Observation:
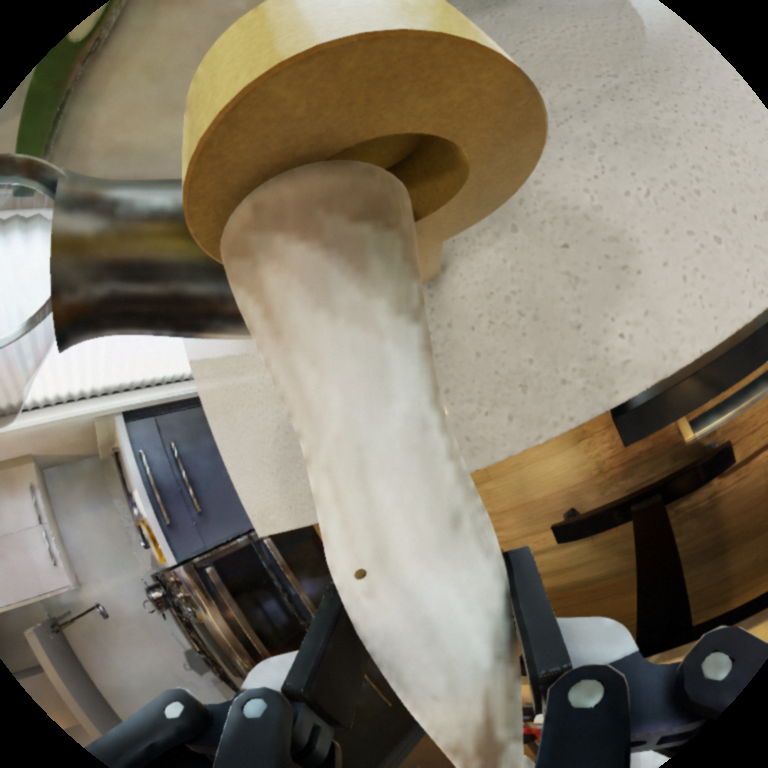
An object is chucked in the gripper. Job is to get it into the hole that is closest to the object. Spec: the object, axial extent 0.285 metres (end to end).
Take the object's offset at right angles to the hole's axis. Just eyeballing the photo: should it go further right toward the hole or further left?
It should go further right.

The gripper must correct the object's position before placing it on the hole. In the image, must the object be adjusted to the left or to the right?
To the right

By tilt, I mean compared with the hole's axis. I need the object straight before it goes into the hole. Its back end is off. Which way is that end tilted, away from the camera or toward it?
Away from the camera.

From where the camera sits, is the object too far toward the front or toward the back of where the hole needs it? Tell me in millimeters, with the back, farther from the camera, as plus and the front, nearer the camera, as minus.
-6.3 mm

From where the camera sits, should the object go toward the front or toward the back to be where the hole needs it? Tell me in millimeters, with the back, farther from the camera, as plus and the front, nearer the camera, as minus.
+6.3 mm
